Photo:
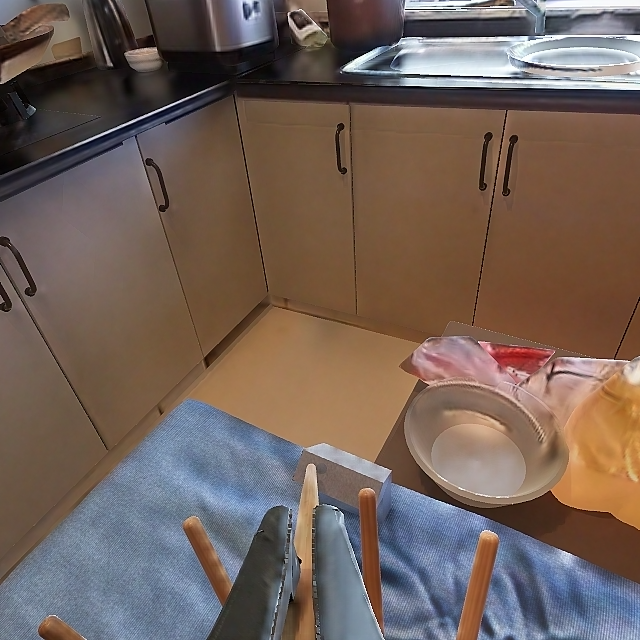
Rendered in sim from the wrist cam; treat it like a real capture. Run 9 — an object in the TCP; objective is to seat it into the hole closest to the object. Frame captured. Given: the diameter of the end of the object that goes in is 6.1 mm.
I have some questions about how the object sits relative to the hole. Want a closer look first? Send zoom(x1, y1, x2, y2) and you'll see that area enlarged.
zoom(260, 400, 360, 500)
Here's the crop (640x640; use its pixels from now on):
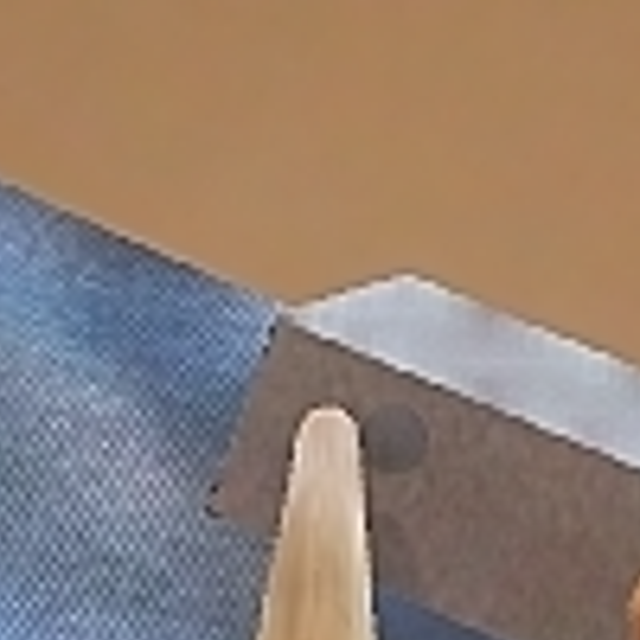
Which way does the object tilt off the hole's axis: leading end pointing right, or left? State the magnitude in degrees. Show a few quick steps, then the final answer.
Leading end at (328, 437)
50 mm back along its center line: (324, 514)
If it were straight, that would be at (177, 509)
The difference has a component of 142.0 px right
At about 12.09 px/mm, that's 142.0 / 12.09 = 11.7 mm
Its rear end leans asin(11.7 / 50) = 14° that way, so its leading end points left
=> Left, 14 degrees
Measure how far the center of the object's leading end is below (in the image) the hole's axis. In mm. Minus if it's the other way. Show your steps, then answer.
Leading end at (328, 437), hole at (393, 439)
Gap along the axis ≈ 9.2 mm
Pushed straight in, it lands at (351, 426)
Its miss has a component of 11.8 px up in the image
Scale that way ≈ 10.58 px/mm
Offset = 11.8 / 10.58 = 1.1 mm
=> -1.1
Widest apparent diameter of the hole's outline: 74 px
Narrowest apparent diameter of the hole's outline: 68 px
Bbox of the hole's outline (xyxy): [359, 402, 428, 476]
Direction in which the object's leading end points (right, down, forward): [-0.01, 0.18, 0.98]
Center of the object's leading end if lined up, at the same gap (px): (372, 450)
